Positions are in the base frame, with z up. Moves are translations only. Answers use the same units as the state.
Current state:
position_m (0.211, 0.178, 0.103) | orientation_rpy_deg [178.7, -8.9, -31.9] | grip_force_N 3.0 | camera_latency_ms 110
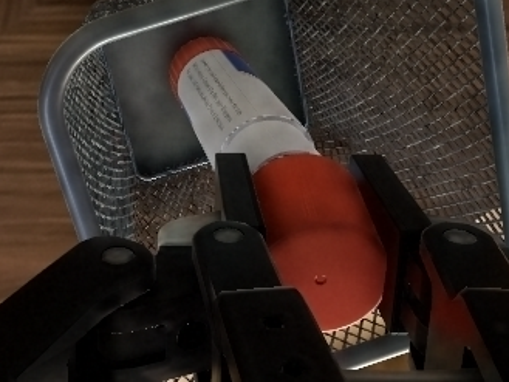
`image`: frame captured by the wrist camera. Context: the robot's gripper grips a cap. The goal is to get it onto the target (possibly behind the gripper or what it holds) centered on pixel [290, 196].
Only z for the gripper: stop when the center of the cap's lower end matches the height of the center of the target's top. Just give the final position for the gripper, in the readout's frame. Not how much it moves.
(0.211, 0.178, 0.095)

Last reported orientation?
[178.7, -8.9, -31.9]
